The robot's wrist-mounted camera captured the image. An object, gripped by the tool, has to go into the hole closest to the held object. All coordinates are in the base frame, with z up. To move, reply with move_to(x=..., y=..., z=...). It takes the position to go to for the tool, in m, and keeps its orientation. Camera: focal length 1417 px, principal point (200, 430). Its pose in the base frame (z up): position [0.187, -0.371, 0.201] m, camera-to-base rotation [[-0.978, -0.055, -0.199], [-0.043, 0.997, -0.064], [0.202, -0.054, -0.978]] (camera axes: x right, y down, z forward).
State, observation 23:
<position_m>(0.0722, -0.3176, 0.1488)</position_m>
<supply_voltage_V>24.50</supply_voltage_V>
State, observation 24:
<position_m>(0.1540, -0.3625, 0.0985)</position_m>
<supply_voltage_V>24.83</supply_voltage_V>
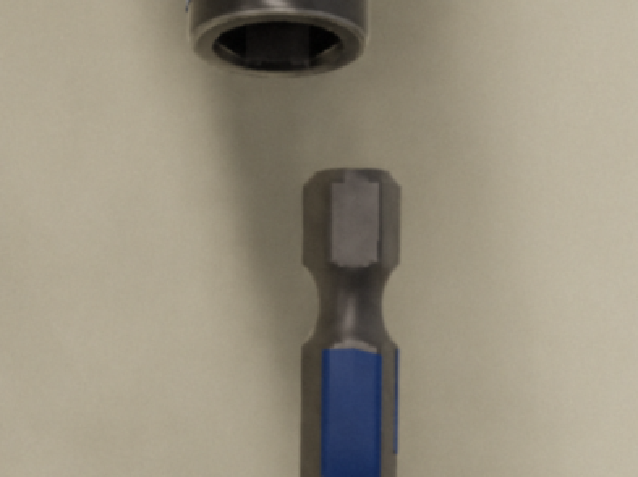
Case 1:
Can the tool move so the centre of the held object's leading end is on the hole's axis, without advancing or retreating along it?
move_to(x=0.1650, y=-0.3632, z=0.1192)
